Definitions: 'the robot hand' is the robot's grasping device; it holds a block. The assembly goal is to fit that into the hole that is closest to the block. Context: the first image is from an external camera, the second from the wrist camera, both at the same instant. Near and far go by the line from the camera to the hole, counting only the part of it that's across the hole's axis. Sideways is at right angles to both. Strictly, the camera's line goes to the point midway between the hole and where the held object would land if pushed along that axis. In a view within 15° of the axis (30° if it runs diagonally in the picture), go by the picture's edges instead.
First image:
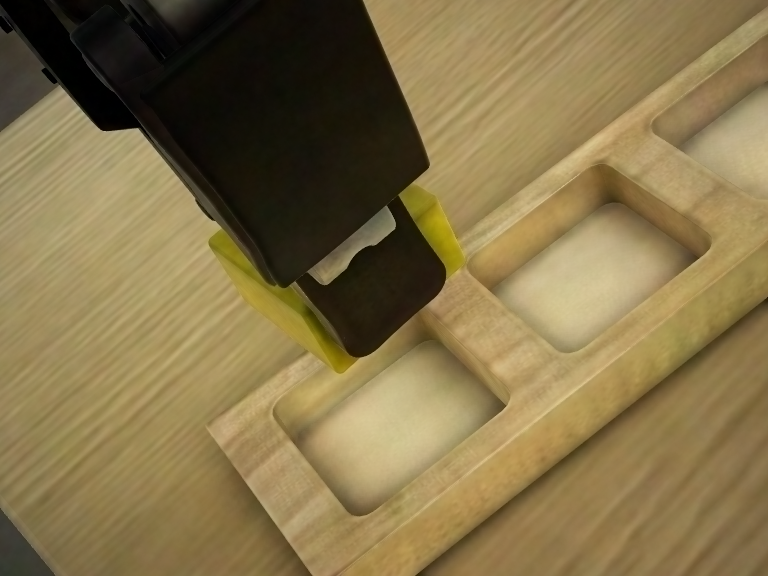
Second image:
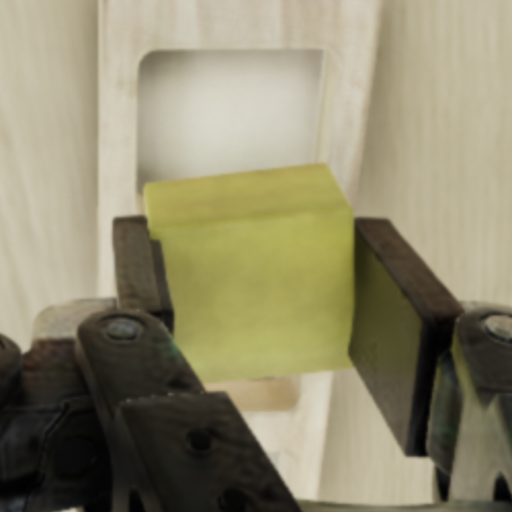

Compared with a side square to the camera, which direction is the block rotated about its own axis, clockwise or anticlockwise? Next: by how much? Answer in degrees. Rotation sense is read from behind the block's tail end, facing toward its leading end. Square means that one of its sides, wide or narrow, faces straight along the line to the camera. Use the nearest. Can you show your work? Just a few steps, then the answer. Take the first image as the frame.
Across its leading end, its midline runs from [290, 339] to [415, 229]
Square to the camera, that would run from [279, 325] to [428, 241]
So it's rolled about 18° anticlockwise
Final answer: 18 degrees anticlockwise
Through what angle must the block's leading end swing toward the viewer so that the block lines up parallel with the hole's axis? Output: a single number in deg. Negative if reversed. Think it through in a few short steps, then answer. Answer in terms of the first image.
If it were straight, the block would be seen about 49° from end-on
It's seen about 48° from end-on
Its tail end leans 49 - 48 = 1° toward the viewer, so its leading end points away from the viewer
Final answer: 1
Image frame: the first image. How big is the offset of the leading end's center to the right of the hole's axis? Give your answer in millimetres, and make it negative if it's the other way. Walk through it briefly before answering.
Leading end at [354, 283], hole at [387, 403]
Gap along the axis ≈ 34.4 mm
Pushed straight in, it lands at [419, 399]
Its miss has a component of 30.4 px to the right
Scale that way ≈ 5.1 px/mm
Offset = 30.4 / 5.1 = 6.0 mm
Final answer: 6.0
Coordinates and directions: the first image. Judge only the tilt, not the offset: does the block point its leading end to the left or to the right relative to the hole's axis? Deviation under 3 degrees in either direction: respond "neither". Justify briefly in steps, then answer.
Leading end at [354, 283]
10 mm back along its center line: [333, 246]
If it were straight, that would be at [332, 245]
The difference has a component of 0.3 px to the right
At about 5.72 px/mm, that's 0.3 / 5.72 = 0.1 mm
Its tail end leans asin(0.1 / 10) = 1° that way, so its leading end points to the left
Final answer: neither
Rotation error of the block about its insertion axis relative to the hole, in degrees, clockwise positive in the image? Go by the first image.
-8
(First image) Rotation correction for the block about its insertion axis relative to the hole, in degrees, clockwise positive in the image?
+8
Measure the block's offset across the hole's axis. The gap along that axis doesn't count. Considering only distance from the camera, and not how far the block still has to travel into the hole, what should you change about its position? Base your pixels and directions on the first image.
Move it farther from the camera
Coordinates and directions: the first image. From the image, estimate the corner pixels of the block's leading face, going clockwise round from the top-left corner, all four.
[244, 302], [365, 198], [469, 262], [341, 378]
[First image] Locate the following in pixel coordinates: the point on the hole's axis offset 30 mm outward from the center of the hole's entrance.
[328, 305]
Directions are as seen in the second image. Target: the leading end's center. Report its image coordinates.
[239, 248]
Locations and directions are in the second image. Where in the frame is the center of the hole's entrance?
[233, 139]
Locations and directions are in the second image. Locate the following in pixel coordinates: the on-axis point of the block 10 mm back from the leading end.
[249, 279]
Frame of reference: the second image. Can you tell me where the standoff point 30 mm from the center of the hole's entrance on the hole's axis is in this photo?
[262, 209]
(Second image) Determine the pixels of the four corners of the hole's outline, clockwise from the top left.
[138, 50], [342, 49], [320, 222], [132, 223]
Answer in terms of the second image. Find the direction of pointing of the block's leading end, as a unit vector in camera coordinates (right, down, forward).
[0.02, -0.42, 0.91]
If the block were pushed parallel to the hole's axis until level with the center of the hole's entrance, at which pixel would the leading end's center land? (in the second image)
[210, 163]
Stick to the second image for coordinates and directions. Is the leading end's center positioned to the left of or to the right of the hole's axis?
left
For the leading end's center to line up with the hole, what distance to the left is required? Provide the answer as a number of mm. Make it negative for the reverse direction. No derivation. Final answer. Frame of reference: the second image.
-6.1
